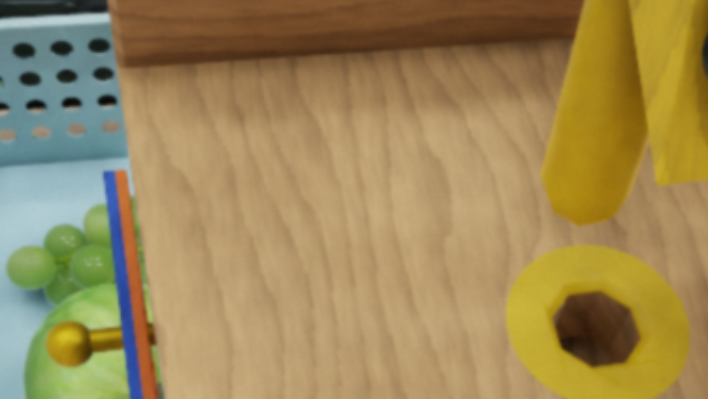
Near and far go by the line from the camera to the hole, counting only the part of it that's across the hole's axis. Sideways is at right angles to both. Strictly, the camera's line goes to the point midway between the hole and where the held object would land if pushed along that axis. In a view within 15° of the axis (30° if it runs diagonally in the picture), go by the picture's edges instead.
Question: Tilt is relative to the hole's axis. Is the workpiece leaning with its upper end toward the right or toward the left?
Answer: Its upper end is leaning toward the left.
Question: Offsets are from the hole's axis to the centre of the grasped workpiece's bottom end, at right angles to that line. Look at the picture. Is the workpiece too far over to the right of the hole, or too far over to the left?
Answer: left
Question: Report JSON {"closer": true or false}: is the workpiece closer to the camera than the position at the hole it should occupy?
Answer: {"closer": false}
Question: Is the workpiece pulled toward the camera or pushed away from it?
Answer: pushed
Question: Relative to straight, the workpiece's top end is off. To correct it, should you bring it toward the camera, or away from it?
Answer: toward
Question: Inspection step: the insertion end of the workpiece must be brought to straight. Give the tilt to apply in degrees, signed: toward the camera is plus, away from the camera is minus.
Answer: -2°
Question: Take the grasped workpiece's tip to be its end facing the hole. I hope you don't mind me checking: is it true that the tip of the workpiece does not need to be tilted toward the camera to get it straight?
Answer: Yes
